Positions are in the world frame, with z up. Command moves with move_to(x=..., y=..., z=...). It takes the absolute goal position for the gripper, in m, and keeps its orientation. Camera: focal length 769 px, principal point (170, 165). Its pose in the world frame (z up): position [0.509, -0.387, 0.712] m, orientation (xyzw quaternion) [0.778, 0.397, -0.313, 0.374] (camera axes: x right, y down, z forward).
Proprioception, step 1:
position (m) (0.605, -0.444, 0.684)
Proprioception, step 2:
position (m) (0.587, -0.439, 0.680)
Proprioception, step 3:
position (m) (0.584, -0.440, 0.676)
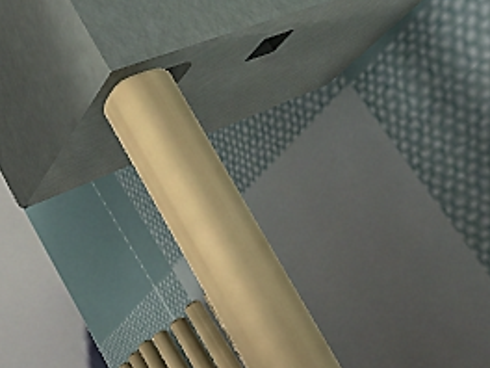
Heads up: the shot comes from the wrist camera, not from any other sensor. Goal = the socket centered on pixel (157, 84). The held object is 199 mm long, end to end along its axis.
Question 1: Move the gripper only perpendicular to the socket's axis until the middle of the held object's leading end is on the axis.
move_to(x=0.584, y=-0.445, z=0.670)
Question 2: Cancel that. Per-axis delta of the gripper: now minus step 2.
(-0.003, -0.001, -0.004)
